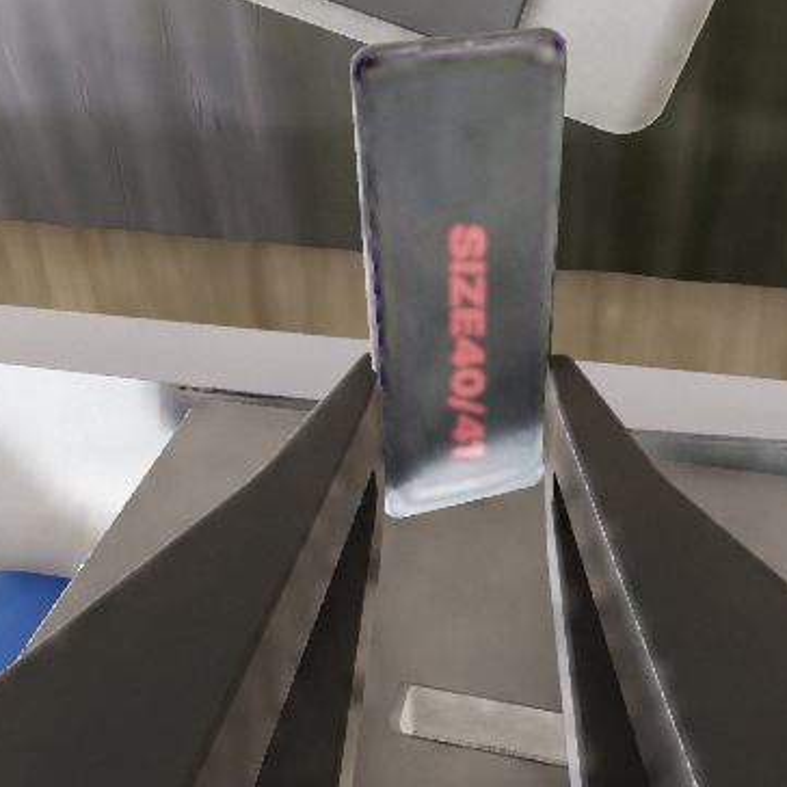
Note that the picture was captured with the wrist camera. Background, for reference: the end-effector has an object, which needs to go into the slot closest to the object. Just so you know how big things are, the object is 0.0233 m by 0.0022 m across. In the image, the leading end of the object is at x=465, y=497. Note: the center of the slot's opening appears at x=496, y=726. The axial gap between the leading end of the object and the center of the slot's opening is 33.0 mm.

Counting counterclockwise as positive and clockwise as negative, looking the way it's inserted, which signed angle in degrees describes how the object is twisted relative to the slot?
27°
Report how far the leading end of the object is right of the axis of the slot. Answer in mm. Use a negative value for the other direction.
-4.4
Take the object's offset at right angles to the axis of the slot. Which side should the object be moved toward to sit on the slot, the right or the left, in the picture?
right
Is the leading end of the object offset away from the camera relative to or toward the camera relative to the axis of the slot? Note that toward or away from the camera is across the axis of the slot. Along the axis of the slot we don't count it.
away
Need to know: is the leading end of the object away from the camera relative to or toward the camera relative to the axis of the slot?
away
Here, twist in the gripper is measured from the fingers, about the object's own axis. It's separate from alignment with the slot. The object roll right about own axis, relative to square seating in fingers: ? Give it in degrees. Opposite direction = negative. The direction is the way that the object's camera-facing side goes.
+17
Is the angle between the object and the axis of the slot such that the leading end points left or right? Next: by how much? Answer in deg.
0°
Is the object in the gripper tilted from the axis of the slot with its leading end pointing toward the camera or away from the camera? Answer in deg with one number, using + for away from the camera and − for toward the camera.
+1
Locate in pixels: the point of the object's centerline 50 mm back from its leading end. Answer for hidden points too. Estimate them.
x=463, y=188
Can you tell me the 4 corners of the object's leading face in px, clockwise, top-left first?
x=384, y=510, x=538, y=473, x=544, y=484, x=387, y=523
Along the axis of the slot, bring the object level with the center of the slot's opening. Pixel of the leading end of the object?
x=467, y=646
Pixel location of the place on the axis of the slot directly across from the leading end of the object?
x=498, y=572
